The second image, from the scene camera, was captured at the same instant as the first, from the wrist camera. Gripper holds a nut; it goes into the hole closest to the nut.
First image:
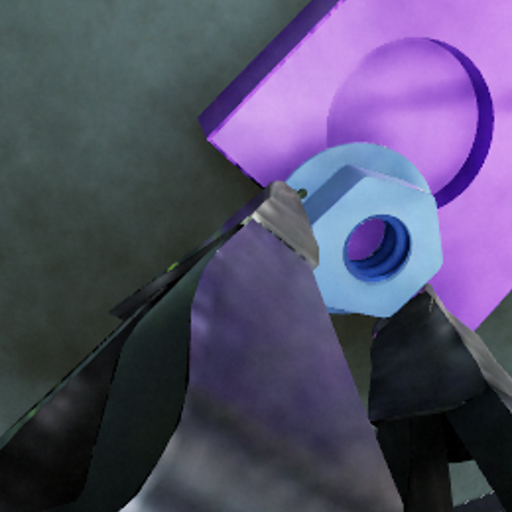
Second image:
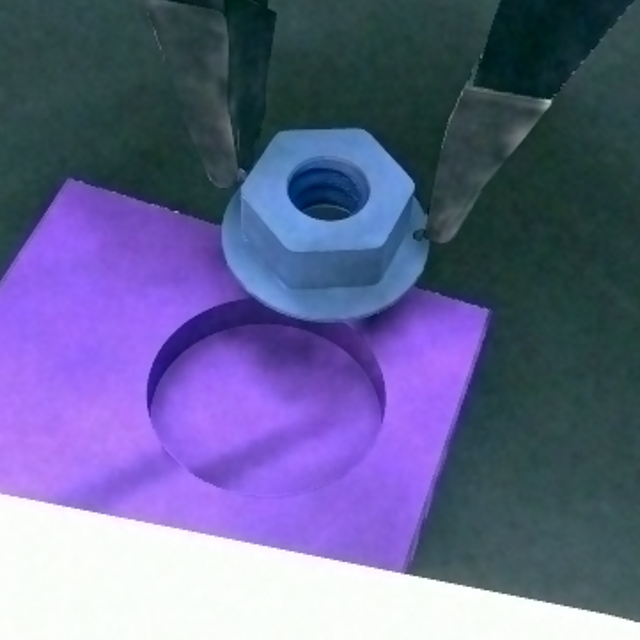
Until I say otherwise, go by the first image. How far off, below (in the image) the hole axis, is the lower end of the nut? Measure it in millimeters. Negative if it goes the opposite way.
15.9
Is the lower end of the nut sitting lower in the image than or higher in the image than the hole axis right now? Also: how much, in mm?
lower, 15.9 mm
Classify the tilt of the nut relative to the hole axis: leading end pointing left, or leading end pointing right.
left
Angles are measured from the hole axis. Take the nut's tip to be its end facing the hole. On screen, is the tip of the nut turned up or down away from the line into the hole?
down
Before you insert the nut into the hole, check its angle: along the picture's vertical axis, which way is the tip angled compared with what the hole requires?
Down
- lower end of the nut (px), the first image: [352, 229]
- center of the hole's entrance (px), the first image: [414, 129]
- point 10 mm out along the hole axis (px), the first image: [435, 138]
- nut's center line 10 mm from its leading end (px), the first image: [372, 245]
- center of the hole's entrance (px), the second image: [267, 391]
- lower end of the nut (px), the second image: [326, 238]
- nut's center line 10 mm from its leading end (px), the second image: [328, 198]
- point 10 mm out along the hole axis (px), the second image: [268, 355]
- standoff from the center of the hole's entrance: 12.4 mm
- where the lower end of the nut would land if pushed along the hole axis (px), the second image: [322, 286]
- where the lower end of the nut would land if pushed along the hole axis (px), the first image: [333, 209]
